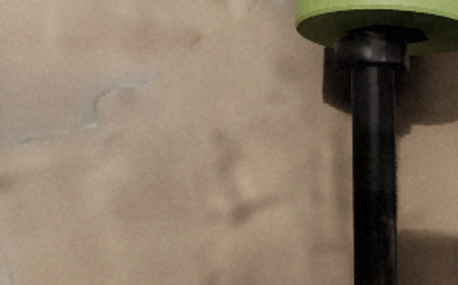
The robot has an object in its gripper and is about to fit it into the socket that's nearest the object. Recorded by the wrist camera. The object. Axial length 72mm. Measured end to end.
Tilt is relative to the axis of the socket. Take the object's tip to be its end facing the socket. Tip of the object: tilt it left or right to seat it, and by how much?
Right by 3°
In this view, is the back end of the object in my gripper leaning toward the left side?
No
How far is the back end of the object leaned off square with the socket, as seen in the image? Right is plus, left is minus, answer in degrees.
3°
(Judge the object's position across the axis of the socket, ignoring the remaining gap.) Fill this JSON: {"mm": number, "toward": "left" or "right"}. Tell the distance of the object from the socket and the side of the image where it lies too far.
{"mm": 3, "toward": "left"}
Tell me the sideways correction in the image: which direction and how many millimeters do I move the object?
Right, 3 mm
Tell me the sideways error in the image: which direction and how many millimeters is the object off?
Left, 3 mm
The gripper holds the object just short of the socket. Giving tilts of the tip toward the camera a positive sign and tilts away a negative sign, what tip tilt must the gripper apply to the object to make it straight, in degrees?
+3°
